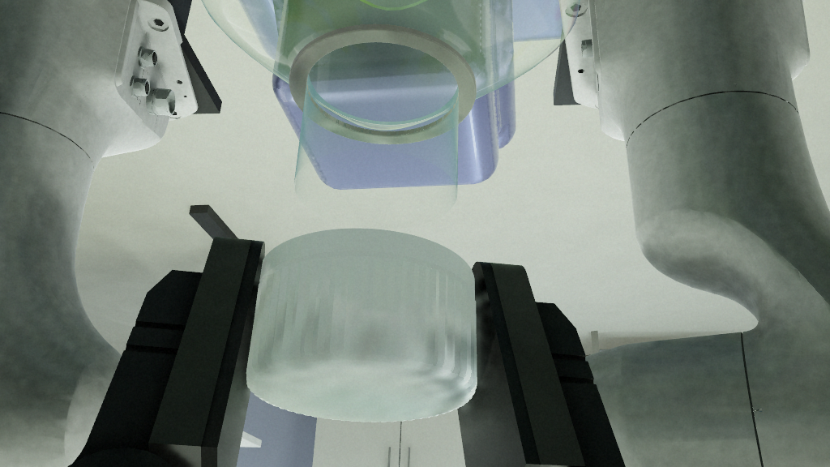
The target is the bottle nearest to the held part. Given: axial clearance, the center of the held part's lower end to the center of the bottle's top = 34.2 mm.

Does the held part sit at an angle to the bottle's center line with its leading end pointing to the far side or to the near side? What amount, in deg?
far side, 4 deg

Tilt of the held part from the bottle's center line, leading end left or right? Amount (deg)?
0 deg

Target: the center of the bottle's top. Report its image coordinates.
(382, 94)

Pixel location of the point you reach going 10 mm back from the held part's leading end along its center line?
(364, 343)

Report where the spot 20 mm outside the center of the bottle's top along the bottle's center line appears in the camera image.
(375, 197)

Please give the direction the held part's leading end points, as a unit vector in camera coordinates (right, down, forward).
[0.02, -0.87, 0.49]

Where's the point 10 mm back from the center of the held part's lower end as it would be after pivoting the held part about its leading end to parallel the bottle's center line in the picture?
(363, 344)

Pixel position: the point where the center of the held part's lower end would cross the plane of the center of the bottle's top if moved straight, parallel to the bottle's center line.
(381, 94)

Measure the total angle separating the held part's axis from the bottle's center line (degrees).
4 deg
